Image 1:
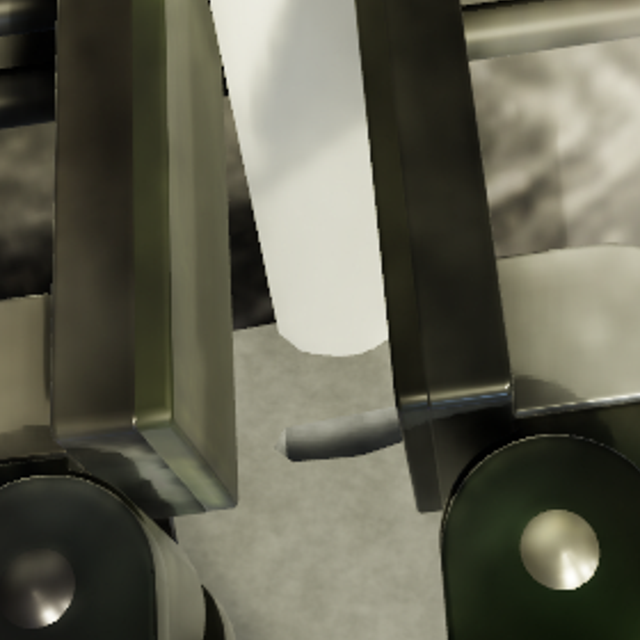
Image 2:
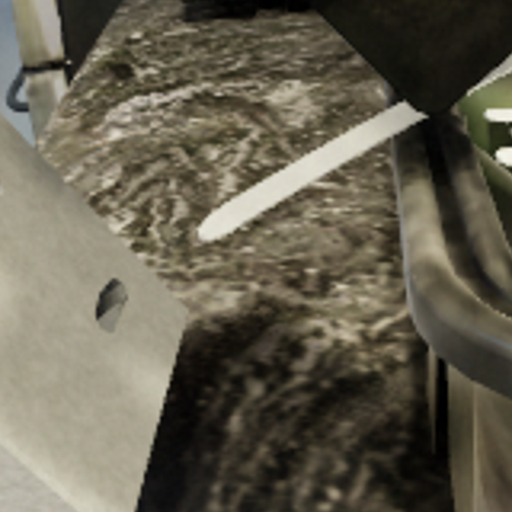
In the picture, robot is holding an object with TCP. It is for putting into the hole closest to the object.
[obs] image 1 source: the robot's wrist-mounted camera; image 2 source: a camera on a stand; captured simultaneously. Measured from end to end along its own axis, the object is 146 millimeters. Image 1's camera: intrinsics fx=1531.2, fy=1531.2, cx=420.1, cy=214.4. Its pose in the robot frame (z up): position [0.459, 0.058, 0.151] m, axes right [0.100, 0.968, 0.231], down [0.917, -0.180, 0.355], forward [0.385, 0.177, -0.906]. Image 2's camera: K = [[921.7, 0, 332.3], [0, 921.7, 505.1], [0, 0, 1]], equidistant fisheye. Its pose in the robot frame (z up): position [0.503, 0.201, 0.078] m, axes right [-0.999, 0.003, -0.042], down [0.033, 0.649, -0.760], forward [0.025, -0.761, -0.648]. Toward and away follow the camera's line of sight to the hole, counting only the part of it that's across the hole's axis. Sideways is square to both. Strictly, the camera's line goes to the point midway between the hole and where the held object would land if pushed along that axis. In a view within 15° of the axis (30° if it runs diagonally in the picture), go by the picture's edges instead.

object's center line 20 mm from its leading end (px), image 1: (325, 215)
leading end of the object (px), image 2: (200, 233)
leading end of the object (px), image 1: (358, 347)
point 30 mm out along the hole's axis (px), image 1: (355, 286)
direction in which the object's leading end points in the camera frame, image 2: [-0.86, 0.46, 0.23]
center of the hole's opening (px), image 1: (351, 435)
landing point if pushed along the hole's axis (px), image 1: (355, 435)
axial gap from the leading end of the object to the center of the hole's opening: 19.0 mm
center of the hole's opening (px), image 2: (110, 303)
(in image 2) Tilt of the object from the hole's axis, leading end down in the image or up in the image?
up
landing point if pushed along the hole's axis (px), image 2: (109, 304)
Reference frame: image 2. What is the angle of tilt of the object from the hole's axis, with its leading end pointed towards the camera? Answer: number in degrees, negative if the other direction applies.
9
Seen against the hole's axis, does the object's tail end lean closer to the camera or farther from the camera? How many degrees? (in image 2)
9° farther
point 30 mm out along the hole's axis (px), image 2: (259, 190)
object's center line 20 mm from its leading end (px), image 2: (316, 162)
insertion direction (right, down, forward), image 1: [-0.05, 0.56, 0.83]
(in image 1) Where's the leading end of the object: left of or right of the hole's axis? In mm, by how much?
0.4 mm right
